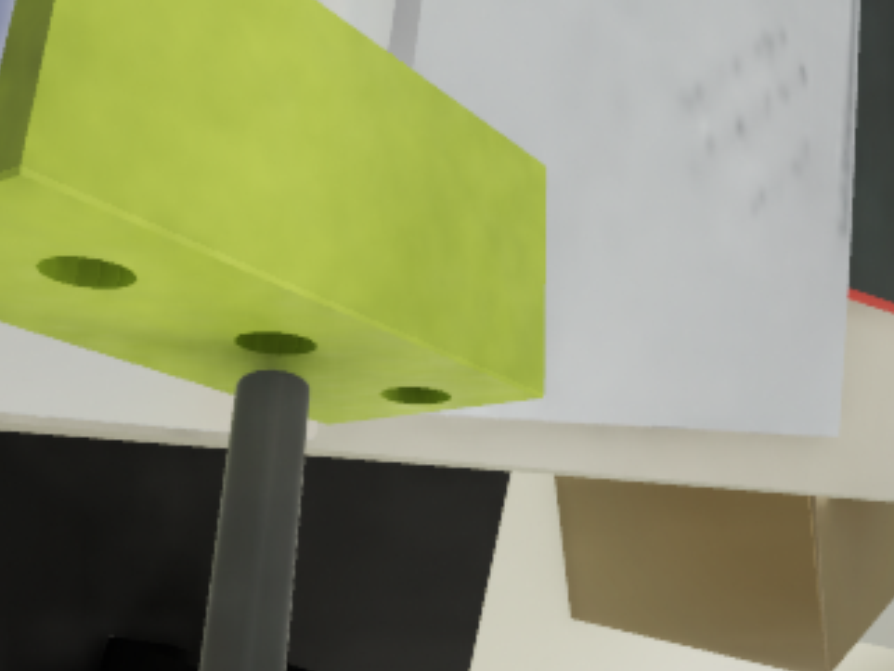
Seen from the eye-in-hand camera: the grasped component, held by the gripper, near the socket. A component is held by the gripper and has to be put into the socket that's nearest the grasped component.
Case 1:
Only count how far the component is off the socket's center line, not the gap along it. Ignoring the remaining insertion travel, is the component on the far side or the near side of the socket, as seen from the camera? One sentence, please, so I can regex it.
It is on the far side.

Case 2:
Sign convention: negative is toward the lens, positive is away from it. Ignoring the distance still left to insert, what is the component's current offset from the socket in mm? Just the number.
8

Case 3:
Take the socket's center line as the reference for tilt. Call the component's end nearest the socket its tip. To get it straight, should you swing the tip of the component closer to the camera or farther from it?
closer

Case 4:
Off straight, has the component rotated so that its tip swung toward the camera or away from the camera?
Away from the camera
